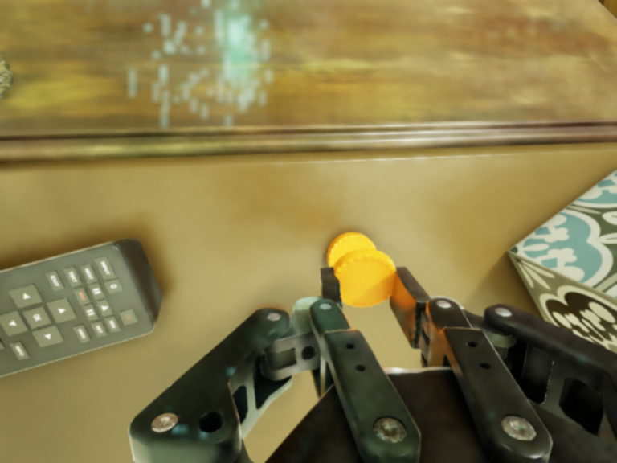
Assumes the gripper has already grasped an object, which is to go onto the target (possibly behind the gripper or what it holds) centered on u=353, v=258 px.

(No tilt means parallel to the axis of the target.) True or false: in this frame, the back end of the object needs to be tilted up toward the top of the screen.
True
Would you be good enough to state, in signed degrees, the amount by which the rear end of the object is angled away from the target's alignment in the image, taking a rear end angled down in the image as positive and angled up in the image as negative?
+15°
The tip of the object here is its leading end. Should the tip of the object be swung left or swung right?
It should be swung left.
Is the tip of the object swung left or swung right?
It's swung right.
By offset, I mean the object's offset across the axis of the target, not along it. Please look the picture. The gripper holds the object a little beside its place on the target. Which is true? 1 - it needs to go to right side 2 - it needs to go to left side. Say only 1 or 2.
1
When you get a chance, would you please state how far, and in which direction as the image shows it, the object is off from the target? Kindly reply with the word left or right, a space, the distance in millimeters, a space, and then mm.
left 10 mm
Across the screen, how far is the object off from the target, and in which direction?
10 mm to the left
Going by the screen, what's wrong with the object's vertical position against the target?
It's high
